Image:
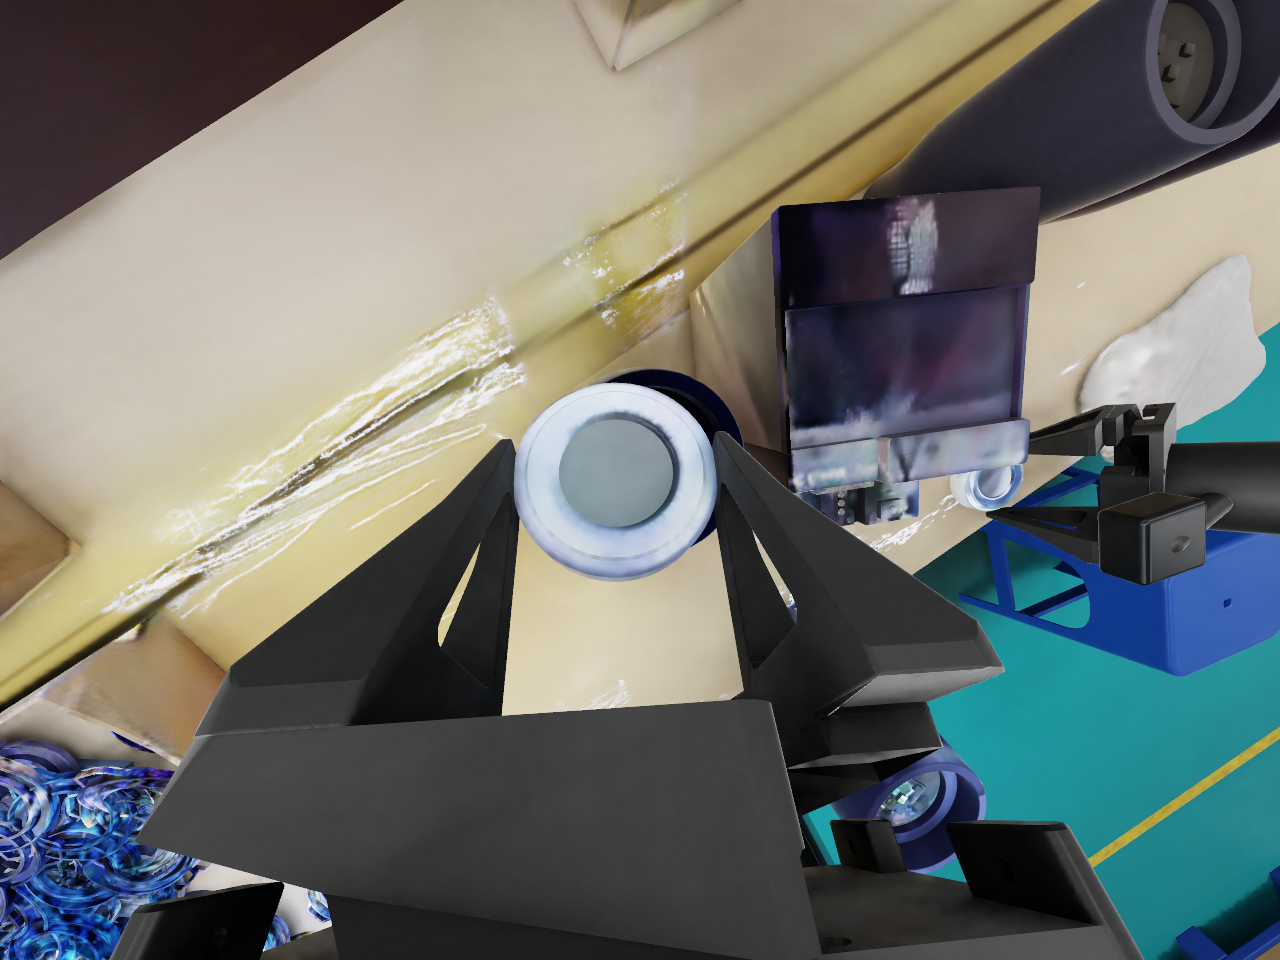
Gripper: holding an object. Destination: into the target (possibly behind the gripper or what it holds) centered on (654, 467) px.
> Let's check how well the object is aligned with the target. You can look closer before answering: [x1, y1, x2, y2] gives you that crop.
[410, 290, 780, 660]
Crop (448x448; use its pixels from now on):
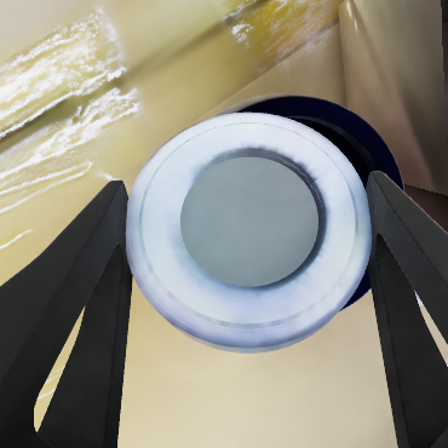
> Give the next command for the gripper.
Tilt the object's tail end 4.0° to the right and 29.9° toward the bottom of the picture, pivoting on its leading end. Move the object 16.8 mm to the right and 1.2 mm toward the top of the picture. Then slide it straight in.
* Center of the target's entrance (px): [295, 214]
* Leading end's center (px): [250, 237]
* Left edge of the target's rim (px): [197, 217]
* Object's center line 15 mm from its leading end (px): [249, 217]
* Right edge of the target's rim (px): [388, 212]
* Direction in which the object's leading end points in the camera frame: [-0.05, 0.32, 0.95]
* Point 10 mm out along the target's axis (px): [301, 220]
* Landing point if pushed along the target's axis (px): [243, 219]
